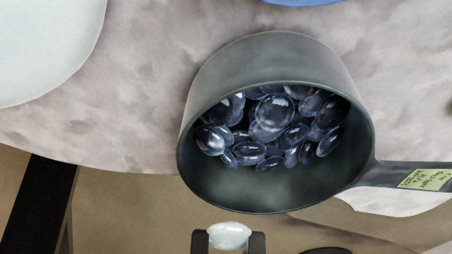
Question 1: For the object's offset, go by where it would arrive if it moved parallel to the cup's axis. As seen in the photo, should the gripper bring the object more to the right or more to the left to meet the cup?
It should bring it more to the right.

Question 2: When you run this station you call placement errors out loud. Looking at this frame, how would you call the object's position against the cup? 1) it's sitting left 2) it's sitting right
1

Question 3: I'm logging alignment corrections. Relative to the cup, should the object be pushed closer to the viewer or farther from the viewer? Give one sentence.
It should be pushed farther from the viewer.

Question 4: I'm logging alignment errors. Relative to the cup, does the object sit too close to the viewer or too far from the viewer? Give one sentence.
It sits too close to the viewer.
